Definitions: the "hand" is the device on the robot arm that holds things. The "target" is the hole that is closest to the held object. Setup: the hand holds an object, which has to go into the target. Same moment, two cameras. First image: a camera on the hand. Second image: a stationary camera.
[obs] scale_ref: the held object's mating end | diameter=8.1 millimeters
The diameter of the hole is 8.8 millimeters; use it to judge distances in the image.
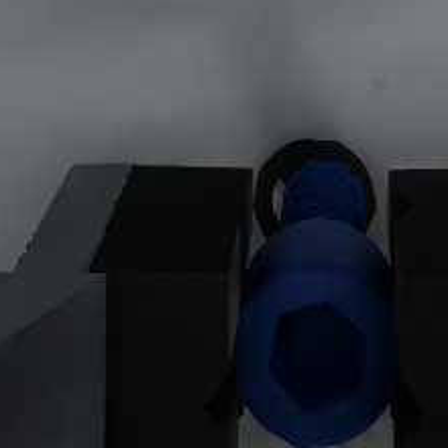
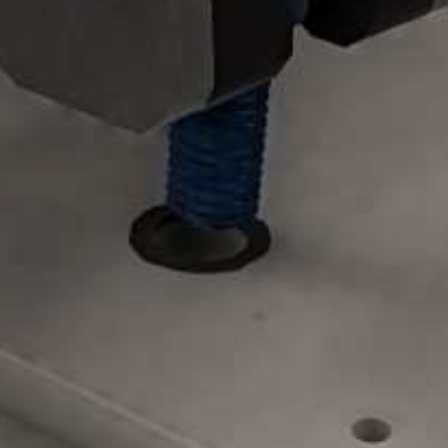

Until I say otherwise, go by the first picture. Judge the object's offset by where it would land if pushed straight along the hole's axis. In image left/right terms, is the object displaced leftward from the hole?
No
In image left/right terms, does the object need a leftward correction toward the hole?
Yes
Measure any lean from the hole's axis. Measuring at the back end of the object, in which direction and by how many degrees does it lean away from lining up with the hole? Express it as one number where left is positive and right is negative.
+3°
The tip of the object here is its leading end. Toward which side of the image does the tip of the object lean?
Right
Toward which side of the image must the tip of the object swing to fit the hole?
Left
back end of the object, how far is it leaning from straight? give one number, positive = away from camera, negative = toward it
-6°
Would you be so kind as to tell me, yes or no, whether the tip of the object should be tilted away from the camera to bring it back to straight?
No
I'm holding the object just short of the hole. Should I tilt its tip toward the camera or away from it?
Toward the camera.
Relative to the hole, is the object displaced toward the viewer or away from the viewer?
Toward the viewer
